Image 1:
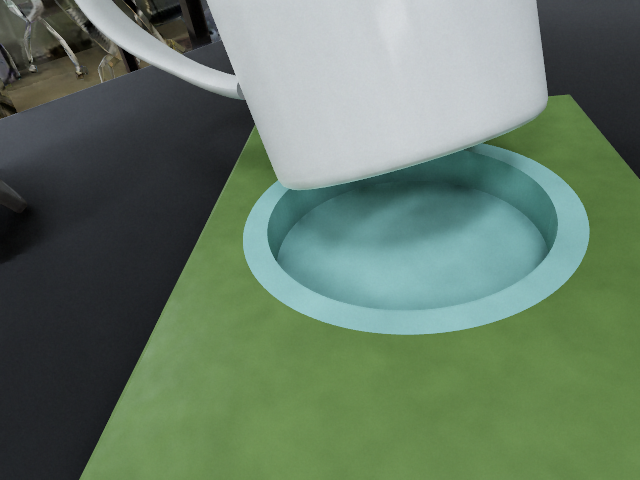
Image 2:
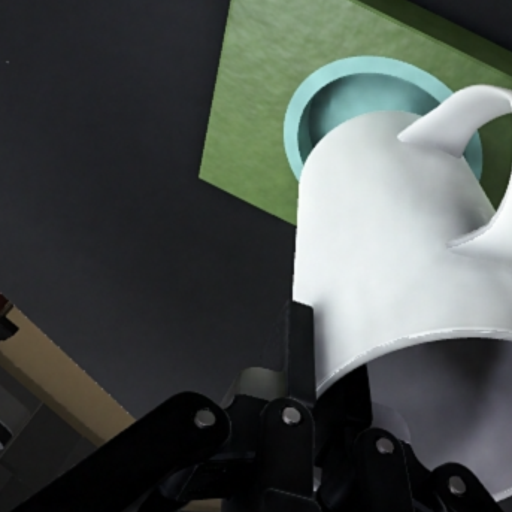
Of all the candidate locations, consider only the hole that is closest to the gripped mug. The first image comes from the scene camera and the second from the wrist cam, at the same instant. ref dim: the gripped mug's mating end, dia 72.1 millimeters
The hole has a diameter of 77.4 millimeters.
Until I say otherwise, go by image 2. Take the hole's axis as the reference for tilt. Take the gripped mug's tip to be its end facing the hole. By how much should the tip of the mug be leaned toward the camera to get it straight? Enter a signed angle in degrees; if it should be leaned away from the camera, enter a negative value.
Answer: 13.7°
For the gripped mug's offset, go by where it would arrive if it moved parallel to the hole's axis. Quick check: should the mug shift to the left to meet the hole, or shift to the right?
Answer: It should shift to the left.
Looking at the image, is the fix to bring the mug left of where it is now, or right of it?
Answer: The fix is to bring it left.
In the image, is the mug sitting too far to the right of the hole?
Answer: Yes
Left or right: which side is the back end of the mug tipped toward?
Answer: Right
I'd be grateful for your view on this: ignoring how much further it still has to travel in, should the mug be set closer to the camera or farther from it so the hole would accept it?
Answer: closer
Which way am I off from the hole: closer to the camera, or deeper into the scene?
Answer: Deeper into the scene.
